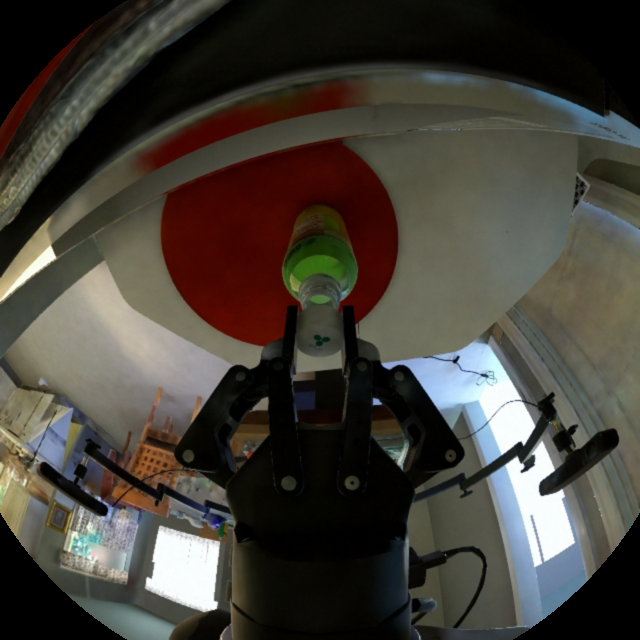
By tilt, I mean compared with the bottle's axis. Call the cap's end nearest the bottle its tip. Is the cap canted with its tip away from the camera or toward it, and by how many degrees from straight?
Tip toward the camera, 6°
